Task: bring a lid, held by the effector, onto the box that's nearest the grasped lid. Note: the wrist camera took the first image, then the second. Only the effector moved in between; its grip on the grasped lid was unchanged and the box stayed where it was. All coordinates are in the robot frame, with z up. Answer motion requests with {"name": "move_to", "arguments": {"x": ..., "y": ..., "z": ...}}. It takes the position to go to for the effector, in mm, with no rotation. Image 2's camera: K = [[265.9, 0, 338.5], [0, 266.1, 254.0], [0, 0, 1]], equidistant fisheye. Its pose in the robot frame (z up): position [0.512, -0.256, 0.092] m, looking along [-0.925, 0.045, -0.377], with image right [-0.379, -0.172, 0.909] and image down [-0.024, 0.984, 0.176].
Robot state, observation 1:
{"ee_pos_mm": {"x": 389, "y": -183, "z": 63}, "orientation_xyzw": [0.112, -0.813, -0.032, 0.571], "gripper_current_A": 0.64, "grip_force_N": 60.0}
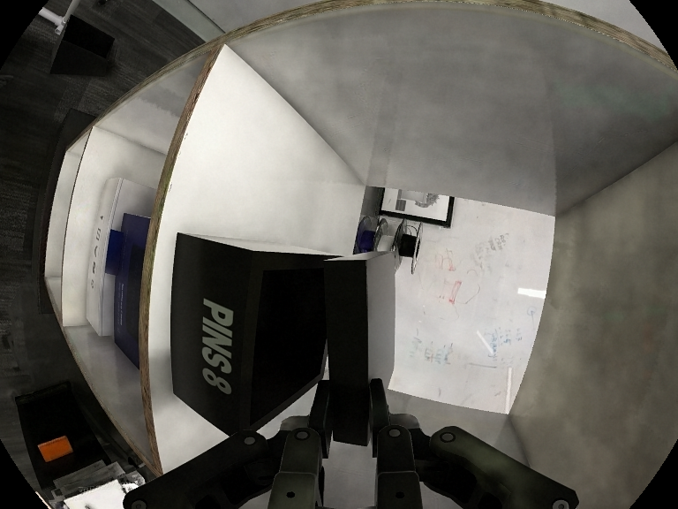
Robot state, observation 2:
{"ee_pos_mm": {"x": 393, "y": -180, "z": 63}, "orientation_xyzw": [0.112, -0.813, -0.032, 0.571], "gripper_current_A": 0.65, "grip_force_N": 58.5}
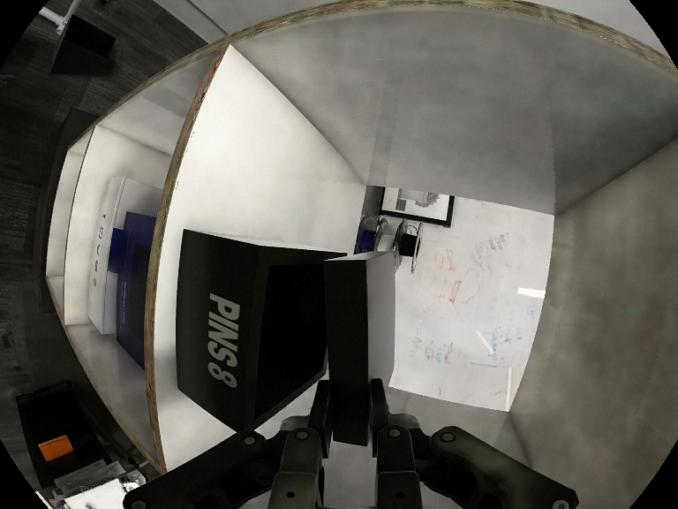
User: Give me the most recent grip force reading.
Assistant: 58.5 N

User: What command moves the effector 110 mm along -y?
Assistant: {"name": "move_to", "arguments": {"x": 393, "y": -290, "z": 63}}
